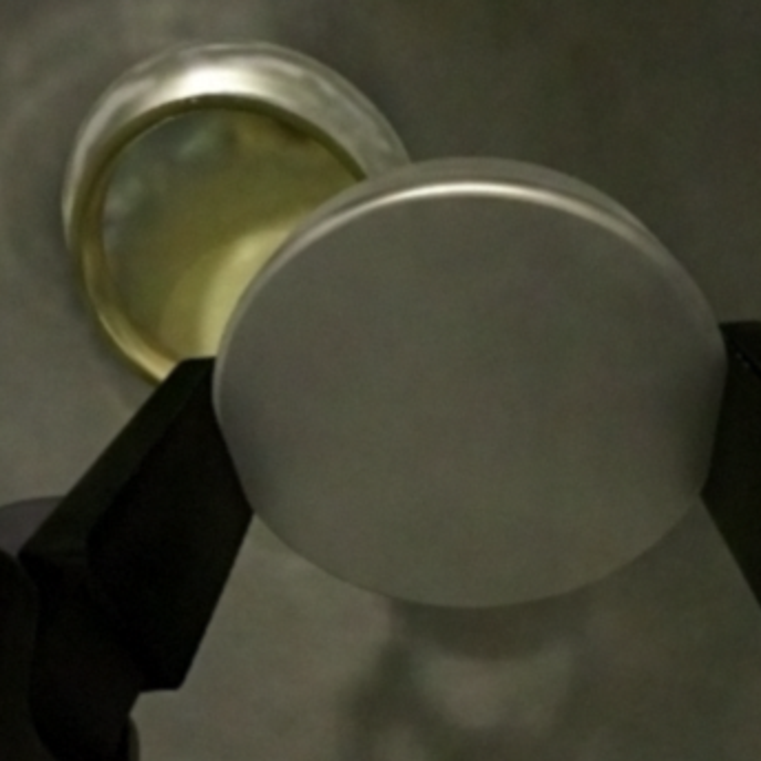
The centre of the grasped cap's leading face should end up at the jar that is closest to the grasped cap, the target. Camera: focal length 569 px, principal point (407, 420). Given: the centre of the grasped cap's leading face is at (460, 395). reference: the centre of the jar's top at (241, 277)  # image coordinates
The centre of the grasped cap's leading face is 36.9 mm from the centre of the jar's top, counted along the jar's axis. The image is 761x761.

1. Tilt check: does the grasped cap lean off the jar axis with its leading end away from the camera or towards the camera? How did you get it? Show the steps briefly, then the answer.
Leading end at (460, 395)
10 mm back along its center line: (460, 436)
If it were straight, that would be at (477, 429)
The difference has a component of 6.6 px away from the camera
At about 6.67 px/mm, that's 6.6 / 6.67 = 1.0 mm
Its tail end leans asin(1.0 / 10) = 6° that way, so its leading end points towards the camera
Final answer: towards
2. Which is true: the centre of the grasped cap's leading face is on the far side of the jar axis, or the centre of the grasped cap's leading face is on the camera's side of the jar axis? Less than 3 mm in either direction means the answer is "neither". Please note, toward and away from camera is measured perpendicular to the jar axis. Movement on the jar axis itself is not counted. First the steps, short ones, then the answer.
Leading end at (460, 395), jar at (241, 277)
Gap along the axis ≈ 36.9 mm
Pushed straight on, it lands at (420, 316)
Its miss has a component of 48.9 px away from the camera
Scale that way ≈ 5.07 px/mm
Offset = 48.9 / 5.07 = 9.6 mm
Final answer: far side
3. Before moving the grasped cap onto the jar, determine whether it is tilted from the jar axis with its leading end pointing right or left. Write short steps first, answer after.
Leading end at (460, 395)
10 mm back along its center line: (460, 436)
If it were straight, that would be at (477, 429)
The difference has a component of 15.9 px left
At about 7.55 px/mm, that's 15.9 / 7.55 = 2.1 mm
Its tail end leans asin(2.1 / 10) = 12° that way, so its leading end points right
Final answer: right
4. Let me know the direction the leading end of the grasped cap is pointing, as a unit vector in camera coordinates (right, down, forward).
[0.08, -0.56, 0.82]
